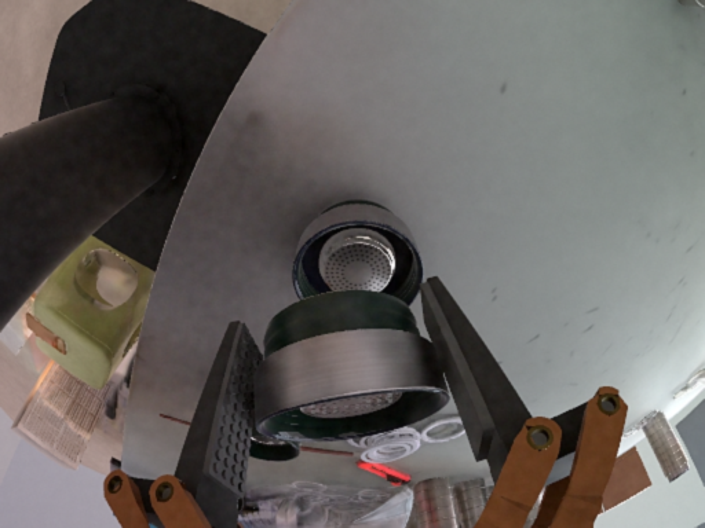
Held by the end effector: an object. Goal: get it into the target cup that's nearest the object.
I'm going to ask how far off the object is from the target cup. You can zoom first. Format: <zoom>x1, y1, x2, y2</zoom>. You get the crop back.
<zoom>130, 60, 490, 420</zoom>
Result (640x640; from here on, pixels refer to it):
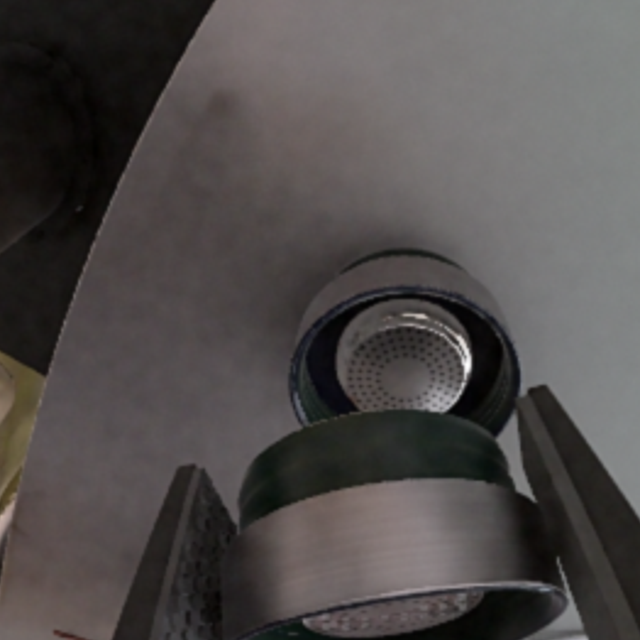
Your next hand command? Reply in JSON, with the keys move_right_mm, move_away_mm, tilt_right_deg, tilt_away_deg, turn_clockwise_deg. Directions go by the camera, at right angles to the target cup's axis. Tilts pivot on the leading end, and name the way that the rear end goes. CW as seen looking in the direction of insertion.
{"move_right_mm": 9.0, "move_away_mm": 5.2, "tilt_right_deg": -7, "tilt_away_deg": -16, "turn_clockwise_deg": 0}
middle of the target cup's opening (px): [406, 392]
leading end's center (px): [373, 486]
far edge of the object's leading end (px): [374, 538]
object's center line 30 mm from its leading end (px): [394, 613]
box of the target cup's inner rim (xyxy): [295, 290, 516, 472]
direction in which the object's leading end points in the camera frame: [-0.16, -0.75, 0.64]
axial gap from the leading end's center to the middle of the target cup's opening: 41.9 mm
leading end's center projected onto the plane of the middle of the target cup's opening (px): [374, 378]
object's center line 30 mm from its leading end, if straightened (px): [373, 598]
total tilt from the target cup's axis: 17°
